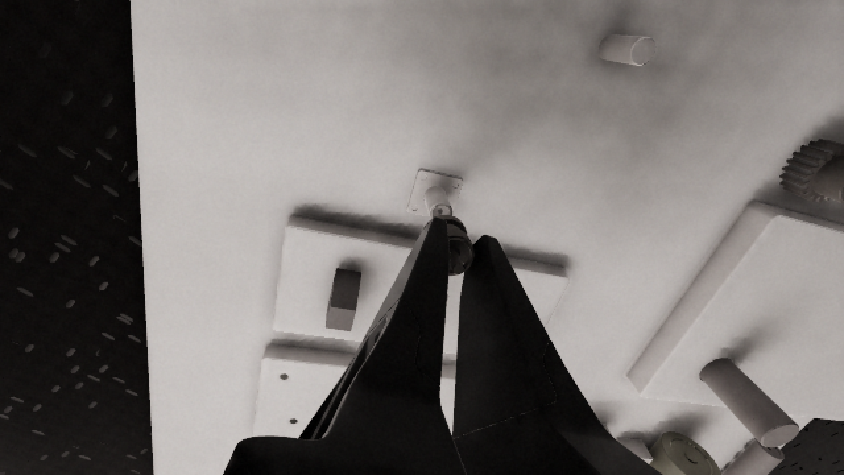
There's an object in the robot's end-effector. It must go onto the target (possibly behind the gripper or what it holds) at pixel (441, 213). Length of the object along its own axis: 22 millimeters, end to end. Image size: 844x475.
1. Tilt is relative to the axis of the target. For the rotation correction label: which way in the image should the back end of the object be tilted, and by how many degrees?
Left, 3°
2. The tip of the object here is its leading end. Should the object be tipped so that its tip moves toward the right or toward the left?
Its tip should move toward the right.
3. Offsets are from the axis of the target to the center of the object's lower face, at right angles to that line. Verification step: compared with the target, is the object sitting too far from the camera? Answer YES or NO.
YES
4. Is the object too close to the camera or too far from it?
Too far
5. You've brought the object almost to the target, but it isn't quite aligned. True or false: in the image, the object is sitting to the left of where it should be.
True
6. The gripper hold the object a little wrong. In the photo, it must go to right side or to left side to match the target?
Right side
